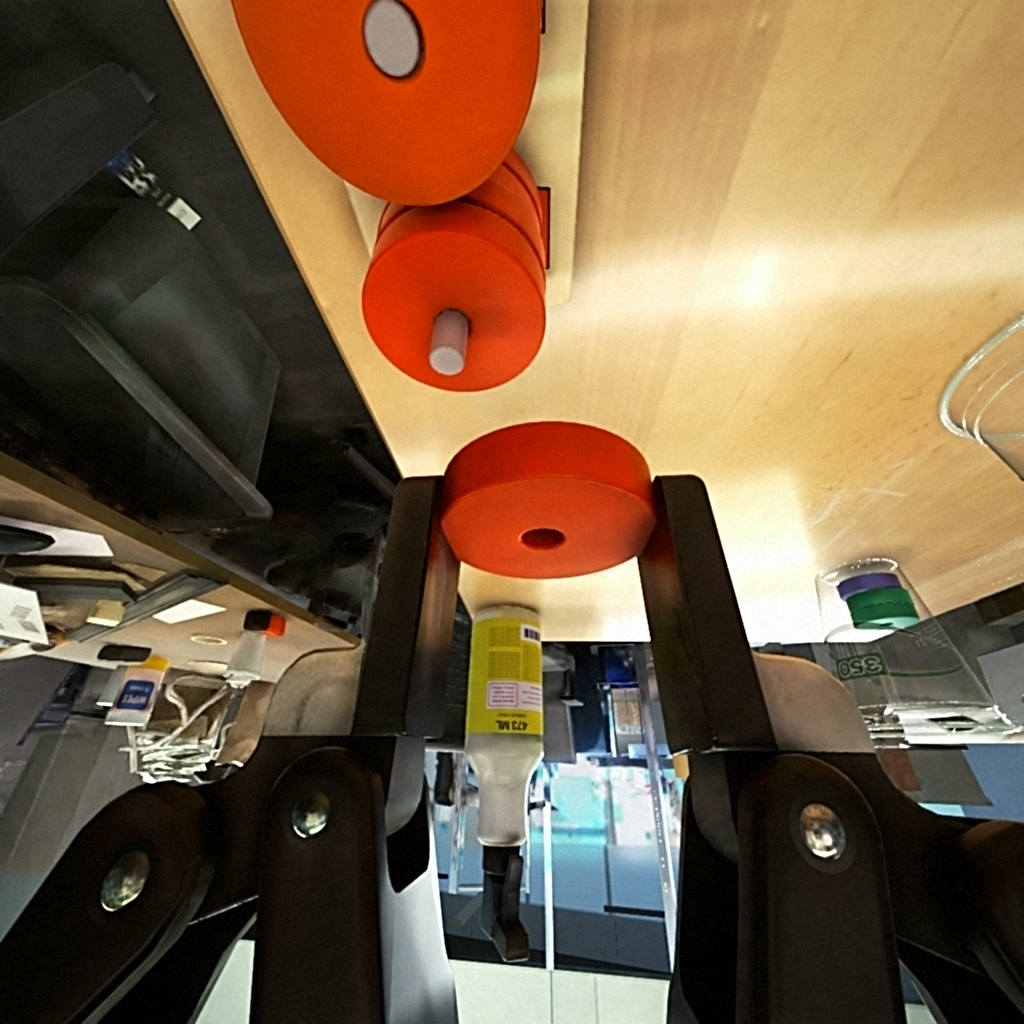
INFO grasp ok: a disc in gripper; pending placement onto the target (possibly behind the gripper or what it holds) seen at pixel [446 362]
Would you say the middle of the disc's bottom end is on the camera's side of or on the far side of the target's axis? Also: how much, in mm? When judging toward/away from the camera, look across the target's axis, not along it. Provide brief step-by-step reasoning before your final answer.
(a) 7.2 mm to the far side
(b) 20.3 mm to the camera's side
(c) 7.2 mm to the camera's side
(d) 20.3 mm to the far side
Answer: Leading end at (544, 489), target at (446, 362)
Gap along the axis ≈ 23.3 mm
Pushed straight on, it lands at (542, 395)
Its miss has a component of 27.4 px away from the camera
Scale that way ≈ 3.79 px/mm
Offset = 27.4 / 3.79 = 7.2 mm
=> a

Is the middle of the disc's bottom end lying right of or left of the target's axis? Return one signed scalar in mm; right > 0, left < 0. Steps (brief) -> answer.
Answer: Leading end at (544, 489), target at (446, 362)
Gap along the axis ≈ 23.3 mm
Pushed straight on, it lands at (542, 395)
Its miss has a component of 97.1 px right
Scale that way ≈ 5.0 px/mm
Offset = 97.1 / 5.0 = 19.4 mm
=> 19.4

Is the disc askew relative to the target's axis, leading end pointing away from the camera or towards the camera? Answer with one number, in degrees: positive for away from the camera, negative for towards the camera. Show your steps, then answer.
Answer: Leading end at (544, 489)
10 mm back along its center line: (546, 538)
If it were straight, that would be at (546, 538)
The difference has a component of 0.4 px towards the camera
At about 2.73 px/mm, that's 0.4 / 2.73 = 0.1 mm
Its rear end leans asin(0.1 / 10) = 1° that way, so its leading end points away from the camera
=> 1
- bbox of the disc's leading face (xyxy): [442, 418, 650, 536]
